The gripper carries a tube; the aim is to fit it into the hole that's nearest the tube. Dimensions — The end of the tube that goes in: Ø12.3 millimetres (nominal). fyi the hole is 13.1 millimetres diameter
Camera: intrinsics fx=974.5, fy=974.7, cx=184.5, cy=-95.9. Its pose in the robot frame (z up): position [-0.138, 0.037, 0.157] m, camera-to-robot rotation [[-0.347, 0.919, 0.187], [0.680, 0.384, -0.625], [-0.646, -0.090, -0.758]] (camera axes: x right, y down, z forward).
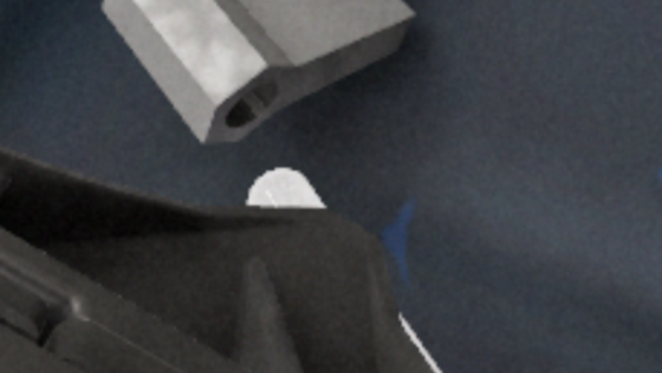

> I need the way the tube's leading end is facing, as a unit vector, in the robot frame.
[-0.19, -0.95, -0.25]
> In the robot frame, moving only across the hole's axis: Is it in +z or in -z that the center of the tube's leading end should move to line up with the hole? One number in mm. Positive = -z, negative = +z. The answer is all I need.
4
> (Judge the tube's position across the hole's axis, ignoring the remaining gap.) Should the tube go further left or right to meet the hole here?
right
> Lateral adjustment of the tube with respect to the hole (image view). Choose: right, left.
Right
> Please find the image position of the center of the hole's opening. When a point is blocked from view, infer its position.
[252, 105]
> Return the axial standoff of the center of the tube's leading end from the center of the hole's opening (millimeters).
14 mm
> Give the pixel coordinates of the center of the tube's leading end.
[267, 180]
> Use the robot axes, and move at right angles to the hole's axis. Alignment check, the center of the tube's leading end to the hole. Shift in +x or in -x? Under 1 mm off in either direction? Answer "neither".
-x
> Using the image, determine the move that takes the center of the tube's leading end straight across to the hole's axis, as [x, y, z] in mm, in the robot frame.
[-5.4, 1.6, -3.8]
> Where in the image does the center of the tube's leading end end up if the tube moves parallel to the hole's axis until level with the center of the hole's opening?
[225, 126]
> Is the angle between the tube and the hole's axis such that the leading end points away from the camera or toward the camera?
away
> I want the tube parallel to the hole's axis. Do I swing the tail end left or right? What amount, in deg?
right, 3°
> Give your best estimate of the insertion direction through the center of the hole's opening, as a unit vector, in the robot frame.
[-0.28, -0.96, 0.00]
